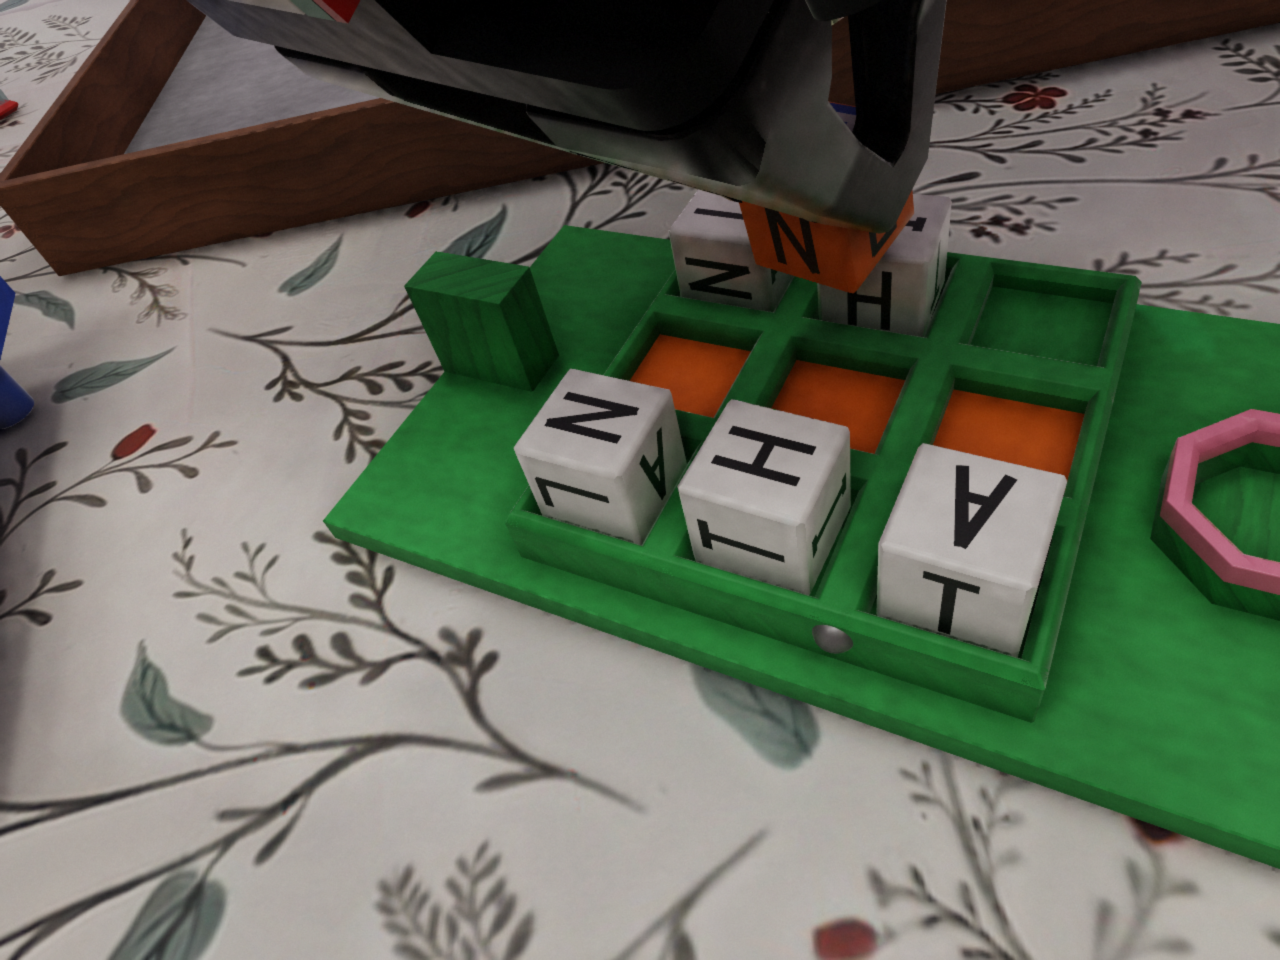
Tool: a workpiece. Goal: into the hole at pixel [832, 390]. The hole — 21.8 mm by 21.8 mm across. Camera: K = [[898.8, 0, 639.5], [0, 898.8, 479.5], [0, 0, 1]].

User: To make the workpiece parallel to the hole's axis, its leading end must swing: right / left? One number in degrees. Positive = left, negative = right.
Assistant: 6
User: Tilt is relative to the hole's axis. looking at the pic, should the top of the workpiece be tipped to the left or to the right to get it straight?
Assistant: right
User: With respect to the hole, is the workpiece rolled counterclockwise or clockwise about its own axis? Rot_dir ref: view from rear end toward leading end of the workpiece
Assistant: Clockwise
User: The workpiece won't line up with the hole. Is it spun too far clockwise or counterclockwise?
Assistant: It's spun 13° too far clockwise.
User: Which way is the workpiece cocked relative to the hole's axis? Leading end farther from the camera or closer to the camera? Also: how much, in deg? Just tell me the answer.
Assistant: Farther, 7°
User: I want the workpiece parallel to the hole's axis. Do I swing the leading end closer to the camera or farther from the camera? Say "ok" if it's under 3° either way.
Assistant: Closer
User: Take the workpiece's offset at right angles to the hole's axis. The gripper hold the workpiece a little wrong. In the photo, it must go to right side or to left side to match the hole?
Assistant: Left side
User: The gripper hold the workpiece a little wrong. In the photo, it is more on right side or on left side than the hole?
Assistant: Right side
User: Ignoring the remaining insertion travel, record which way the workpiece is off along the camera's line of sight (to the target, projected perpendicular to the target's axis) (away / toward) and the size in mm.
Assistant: Away, 14.1 mm
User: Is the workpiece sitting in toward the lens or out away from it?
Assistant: out
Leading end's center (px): (833, 241)
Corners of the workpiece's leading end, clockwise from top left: (814, 189), (917, 214), (855, 298), (752, 267)
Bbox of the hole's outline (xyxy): [745, 336, 917, 453]
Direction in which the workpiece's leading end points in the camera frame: [0.30, 0.53, 0.79]
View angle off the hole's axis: 45°
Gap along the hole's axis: 21.5 mm
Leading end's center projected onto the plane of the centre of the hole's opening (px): (835, 337)
